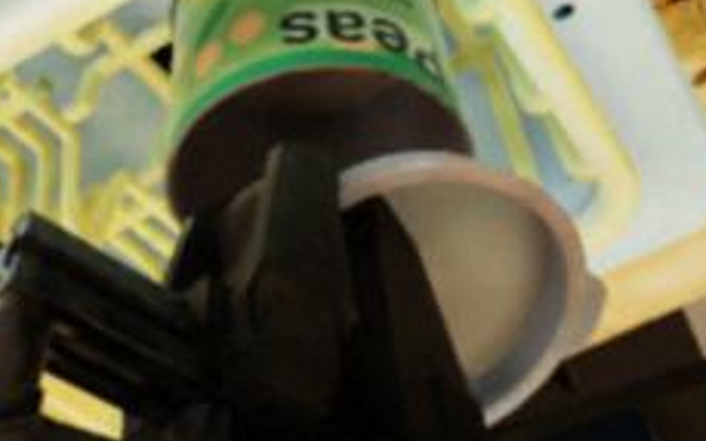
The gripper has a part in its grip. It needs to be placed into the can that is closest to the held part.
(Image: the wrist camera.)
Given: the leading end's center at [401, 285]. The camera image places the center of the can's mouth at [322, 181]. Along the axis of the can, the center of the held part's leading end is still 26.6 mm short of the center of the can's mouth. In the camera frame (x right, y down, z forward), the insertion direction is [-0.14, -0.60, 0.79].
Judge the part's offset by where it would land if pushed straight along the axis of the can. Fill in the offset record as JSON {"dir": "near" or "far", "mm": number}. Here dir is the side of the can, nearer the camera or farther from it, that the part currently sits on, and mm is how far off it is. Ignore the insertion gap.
{"dir": "far", "mm": 2}
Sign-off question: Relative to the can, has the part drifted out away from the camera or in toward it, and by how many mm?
Out away from the camera, 2 mm
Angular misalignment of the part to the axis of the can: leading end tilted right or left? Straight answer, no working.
Left
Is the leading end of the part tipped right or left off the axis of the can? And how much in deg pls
Left, 7.7°
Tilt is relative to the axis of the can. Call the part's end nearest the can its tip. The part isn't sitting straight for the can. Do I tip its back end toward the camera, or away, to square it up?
Away
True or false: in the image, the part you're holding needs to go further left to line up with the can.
True
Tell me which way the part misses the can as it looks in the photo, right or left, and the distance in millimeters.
Right, 12 millimeters
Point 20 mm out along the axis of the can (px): [330, 260]
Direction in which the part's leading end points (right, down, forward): [-0.25, -0.40, 0.88]
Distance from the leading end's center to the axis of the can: 13 mm
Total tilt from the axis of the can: 14.5°
